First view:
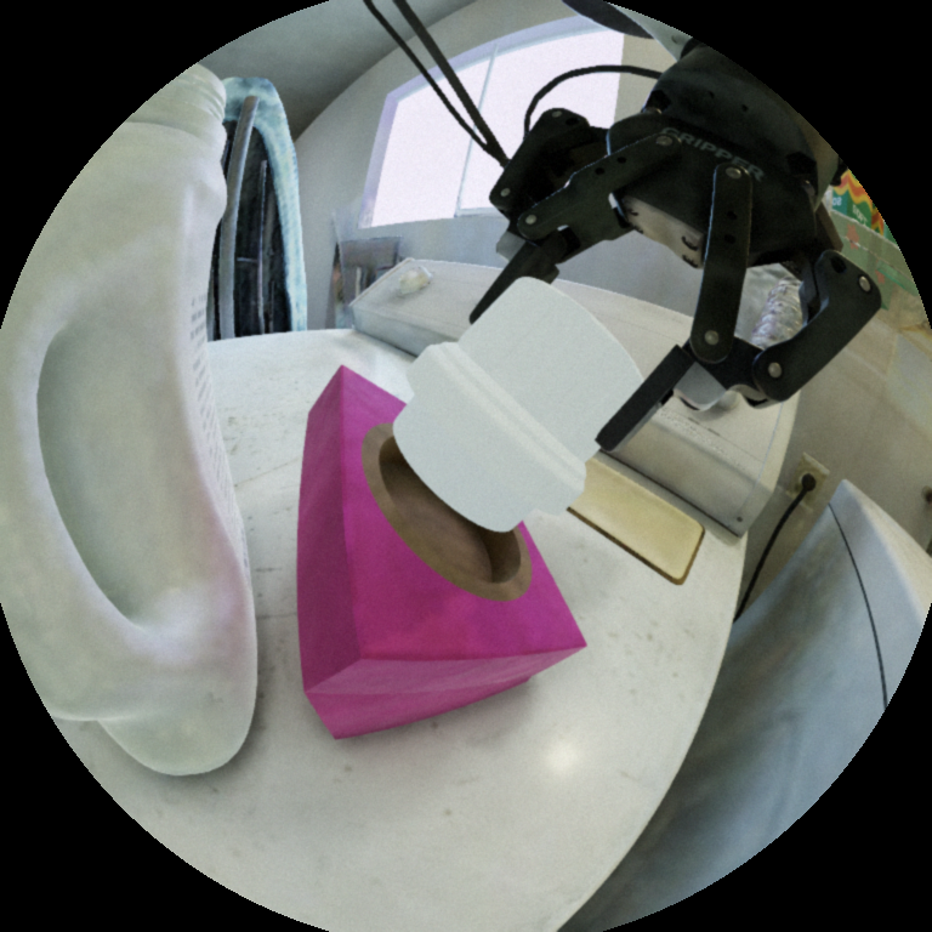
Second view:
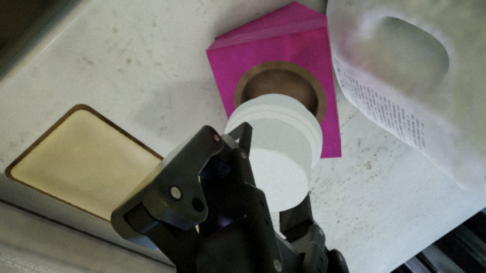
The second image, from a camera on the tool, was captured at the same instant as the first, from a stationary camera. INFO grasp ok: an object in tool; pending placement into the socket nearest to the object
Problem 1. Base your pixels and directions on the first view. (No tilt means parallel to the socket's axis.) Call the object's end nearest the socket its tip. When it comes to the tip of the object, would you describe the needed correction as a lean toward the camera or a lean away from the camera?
Away
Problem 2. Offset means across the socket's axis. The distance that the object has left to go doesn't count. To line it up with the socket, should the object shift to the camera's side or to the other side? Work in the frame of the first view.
the camera's side
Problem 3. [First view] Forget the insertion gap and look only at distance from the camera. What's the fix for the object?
Move it toward the camera.
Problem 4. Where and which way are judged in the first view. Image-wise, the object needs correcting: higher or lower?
Lower
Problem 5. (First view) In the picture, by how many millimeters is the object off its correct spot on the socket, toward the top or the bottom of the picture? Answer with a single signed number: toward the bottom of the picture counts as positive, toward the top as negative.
-7.8 mm
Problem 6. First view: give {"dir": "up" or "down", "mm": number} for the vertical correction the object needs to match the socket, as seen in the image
{"dir": "down", "mm": 7.8}
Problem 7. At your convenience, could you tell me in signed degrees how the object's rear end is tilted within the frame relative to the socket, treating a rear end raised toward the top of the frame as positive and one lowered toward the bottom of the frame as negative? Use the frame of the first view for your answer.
+2°
